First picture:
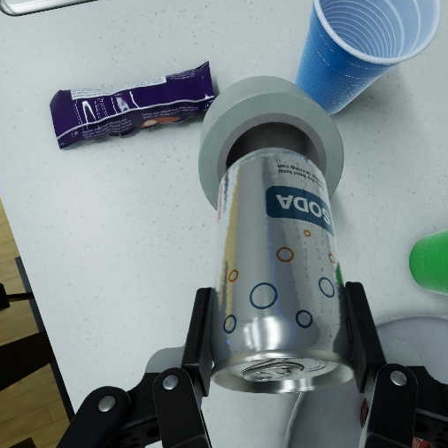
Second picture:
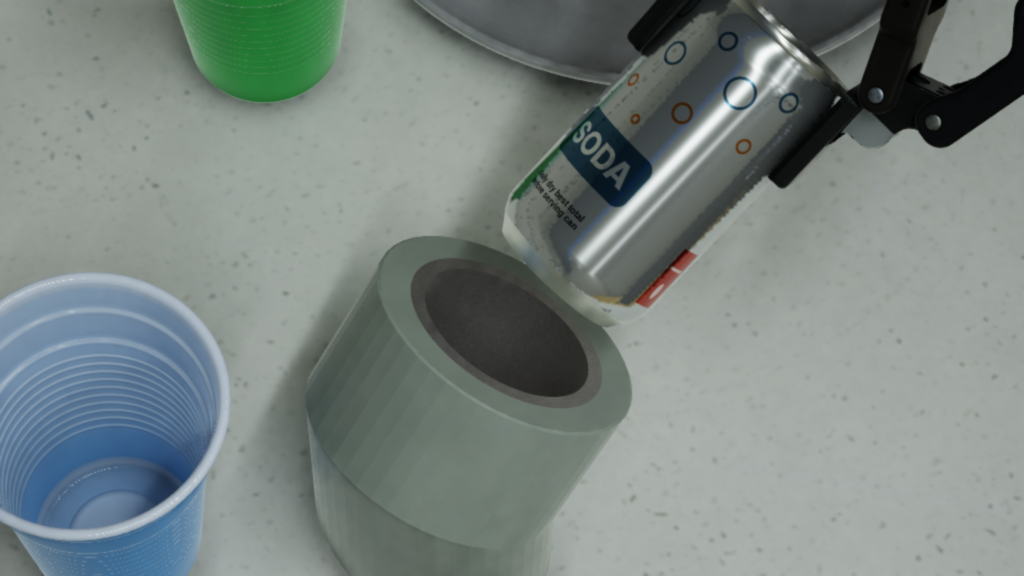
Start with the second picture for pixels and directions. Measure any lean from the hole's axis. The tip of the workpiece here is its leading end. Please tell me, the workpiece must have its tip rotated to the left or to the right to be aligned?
To the right.
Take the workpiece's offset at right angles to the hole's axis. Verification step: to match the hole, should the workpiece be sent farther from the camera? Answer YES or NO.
YES
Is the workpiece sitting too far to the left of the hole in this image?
No
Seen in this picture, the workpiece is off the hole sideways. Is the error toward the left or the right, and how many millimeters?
Toward the right, 3.2 mm
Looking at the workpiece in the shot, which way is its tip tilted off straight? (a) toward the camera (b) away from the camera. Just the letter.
a
